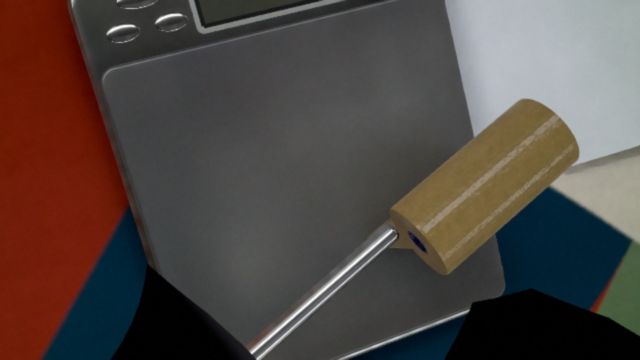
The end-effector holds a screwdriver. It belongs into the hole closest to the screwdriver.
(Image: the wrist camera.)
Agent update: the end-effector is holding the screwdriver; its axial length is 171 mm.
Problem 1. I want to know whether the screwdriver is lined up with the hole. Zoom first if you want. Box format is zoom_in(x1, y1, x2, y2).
zoom_in(270, 140, 440, 310)
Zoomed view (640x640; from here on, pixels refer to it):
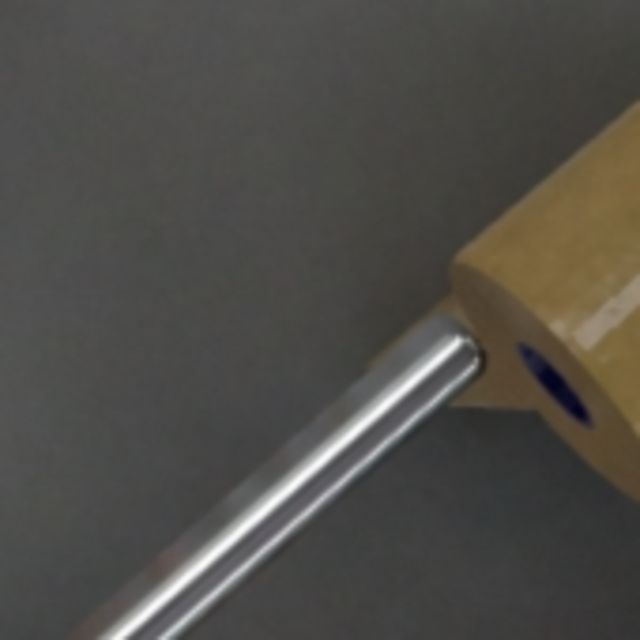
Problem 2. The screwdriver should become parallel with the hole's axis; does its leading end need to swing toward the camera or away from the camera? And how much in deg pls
0°
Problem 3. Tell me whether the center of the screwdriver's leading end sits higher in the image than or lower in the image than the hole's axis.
Higher
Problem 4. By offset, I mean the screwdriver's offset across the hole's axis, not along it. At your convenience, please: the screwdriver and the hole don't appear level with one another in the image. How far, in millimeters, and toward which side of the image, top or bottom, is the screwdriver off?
Toward the top, 5.3 mm
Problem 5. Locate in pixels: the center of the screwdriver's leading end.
x=468, y=335
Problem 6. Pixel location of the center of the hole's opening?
x=555, y=385
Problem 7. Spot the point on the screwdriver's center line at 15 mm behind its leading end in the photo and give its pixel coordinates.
x=272, y=508
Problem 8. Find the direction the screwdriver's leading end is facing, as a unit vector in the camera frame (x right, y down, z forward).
[0.75, -0.64, 0.16]
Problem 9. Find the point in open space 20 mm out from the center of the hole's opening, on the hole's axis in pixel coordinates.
x=285, y=617
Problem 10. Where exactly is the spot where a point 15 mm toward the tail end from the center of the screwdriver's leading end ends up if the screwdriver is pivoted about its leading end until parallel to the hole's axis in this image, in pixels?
x=269, y=504
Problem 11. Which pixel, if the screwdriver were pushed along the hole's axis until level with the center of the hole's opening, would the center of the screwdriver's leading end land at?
x=488, y=318
